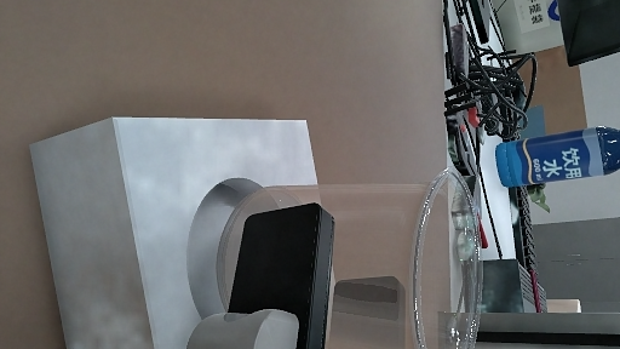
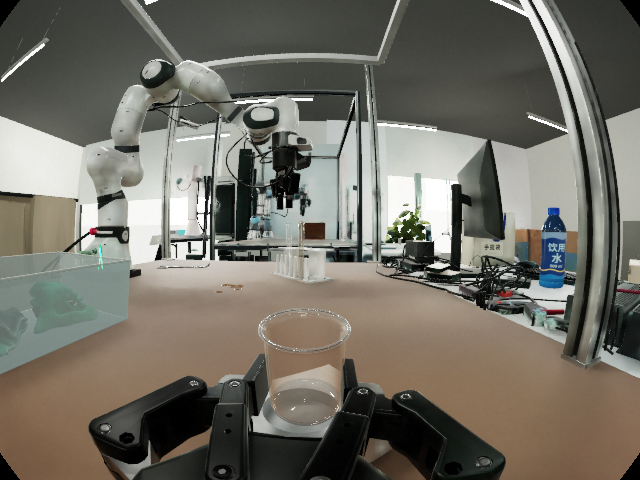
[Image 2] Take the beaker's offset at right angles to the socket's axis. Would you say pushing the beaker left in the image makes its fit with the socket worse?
No

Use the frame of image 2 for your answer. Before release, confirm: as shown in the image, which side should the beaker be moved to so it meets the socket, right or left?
Left

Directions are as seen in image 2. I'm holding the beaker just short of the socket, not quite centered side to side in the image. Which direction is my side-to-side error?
Rightward.

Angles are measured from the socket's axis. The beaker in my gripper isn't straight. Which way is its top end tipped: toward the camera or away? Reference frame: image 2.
Toward the camera.

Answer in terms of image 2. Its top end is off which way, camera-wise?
Toward the camera.

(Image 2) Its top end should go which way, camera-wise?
Away from the camera.
